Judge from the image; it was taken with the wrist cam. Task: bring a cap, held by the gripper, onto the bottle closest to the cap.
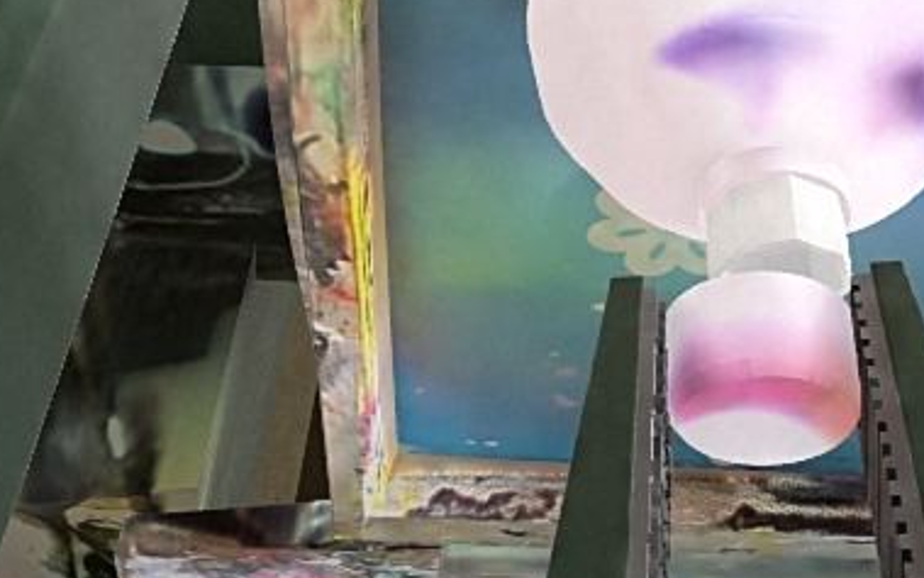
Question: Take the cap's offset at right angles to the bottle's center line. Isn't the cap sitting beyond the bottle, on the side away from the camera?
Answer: No
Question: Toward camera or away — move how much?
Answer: 5 mm away from the camera.
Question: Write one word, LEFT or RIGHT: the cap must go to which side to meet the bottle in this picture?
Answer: RIGHT
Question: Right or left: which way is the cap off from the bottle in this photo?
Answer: It's off to the left.
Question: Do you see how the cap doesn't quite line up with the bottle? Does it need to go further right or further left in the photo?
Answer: It needs to go further right.
